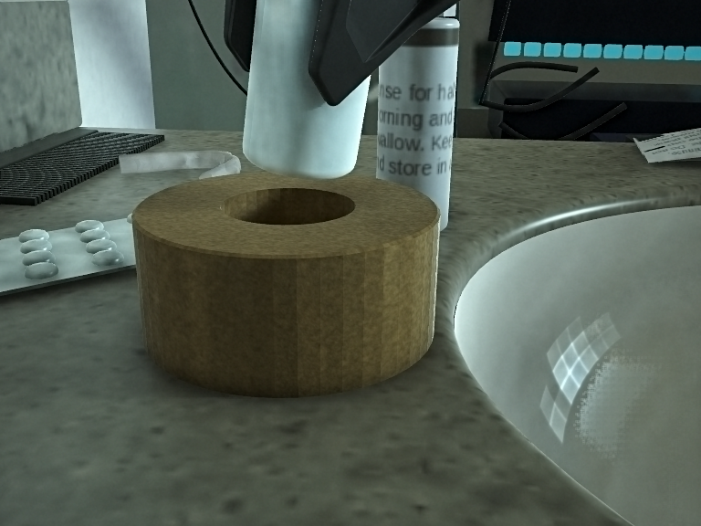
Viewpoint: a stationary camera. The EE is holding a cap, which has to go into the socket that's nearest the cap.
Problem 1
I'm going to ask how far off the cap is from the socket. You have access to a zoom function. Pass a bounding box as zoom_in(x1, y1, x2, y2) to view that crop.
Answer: zoom_in(120, 0, 400, 280)
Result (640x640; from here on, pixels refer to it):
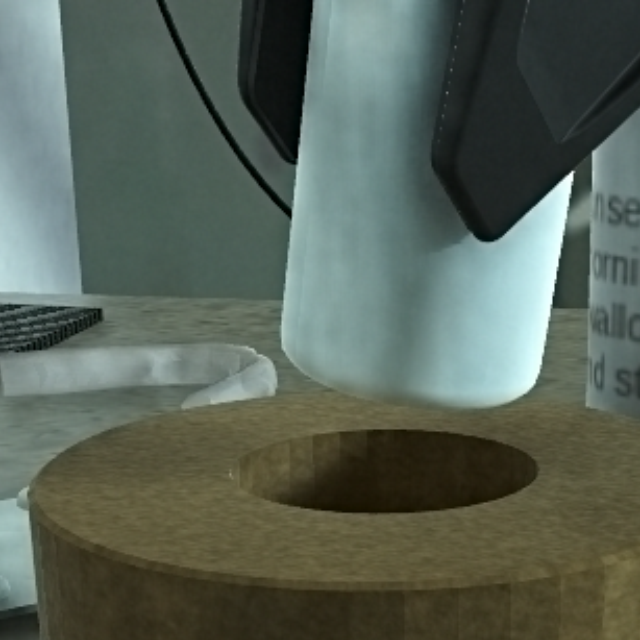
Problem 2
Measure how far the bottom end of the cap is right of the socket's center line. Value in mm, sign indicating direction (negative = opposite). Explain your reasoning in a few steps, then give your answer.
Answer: Leading end at [408, 369], socket at [385, 467]
Gap along the axis ≈ 9.3 mm
Pushed straight in, it lands at [409, 447]
Its miss has a component of 24.1 px right
Scale that way ≈ 8.73 px/mm
Offset = 24.1 / 8.73 = 2.8 mm
Answer: 2.8
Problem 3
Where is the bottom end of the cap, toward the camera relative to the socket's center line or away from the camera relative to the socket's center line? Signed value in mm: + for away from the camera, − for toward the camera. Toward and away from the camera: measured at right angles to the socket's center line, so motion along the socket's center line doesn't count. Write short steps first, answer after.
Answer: Leading end at [408, 369], socket at [385, 467]
Gap along the axis ≈ 9.3 mm
Pushed straight in, it lands at [409, 447]
Its miss has a component of 19.8 px away from the camera
Scale that way ≈ 2.33 px/mm
Offset = 19.8 / 2.33 = 8.5 mm
Answer: 8.5
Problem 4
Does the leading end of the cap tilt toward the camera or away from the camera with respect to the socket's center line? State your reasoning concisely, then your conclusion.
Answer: If it were straight, the cap would be seen about 78° from end-on
It's seen about 72° from end-on
Its back end leans 78 - 72 = 6° toward the camera, so its leading end points away from the camera
Answer: away
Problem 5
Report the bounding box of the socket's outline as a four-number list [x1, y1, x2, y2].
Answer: [230, 429, 538, 513]
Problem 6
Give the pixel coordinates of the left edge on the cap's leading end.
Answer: [280, 353]
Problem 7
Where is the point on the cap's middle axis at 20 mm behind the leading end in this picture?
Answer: [431, 197]
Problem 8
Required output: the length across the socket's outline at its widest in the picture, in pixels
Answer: 307 px
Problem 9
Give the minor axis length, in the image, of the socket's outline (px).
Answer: 84 px
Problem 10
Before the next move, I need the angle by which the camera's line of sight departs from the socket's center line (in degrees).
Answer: 74°
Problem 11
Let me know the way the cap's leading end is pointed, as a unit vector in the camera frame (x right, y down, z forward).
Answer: [-0.16, 0.89, 0.42]
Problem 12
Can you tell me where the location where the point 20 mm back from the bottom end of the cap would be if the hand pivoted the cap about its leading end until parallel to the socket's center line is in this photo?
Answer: [406, 192]
